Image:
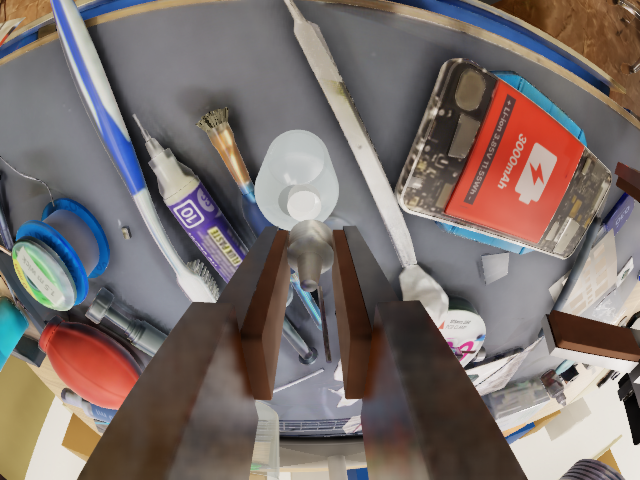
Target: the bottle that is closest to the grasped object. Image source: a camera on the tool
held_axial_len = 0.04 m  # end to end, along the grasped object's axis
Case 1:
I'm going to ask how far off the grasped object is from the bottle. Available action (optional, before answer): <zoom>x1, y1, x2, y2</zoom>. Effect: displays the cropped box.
<zoom>230, 160, 400, 330</zoom>
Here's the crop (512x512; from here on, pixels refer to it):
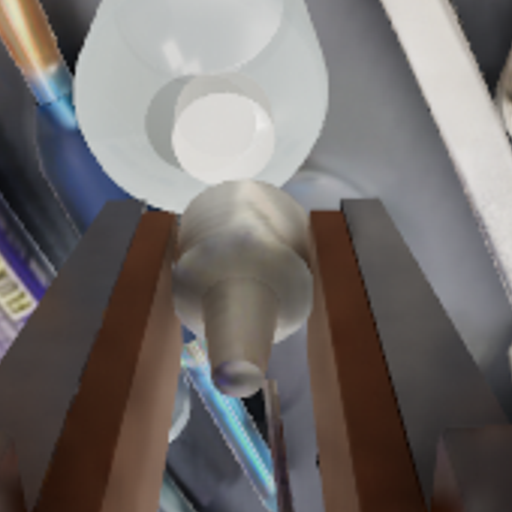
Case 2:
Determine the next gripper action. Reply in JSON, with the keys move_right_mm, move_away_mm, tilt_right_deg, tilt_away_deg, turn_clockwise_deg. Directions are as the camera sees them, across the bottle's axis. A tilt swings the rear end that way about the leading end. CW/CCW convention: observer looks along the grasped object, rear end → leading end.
{"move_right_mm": -1.2, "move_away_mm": -9.1, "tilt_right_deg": 5, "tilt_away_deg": -2, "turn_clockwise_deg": 0}
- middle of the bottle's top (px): (224, 140)
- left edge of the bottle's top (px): (172, 144)
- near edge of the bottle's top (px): (220, 92)
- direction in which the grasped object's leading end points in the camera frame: [0.01, -0.57, 0.82]
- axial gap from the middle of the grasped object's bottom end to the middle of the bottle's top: 2.6 mm
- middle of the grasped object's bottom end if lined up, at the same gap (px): (225, 152)
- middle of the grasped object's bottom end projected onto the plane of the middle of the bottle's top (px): (243, 222)
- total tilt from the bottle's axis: 5.2°
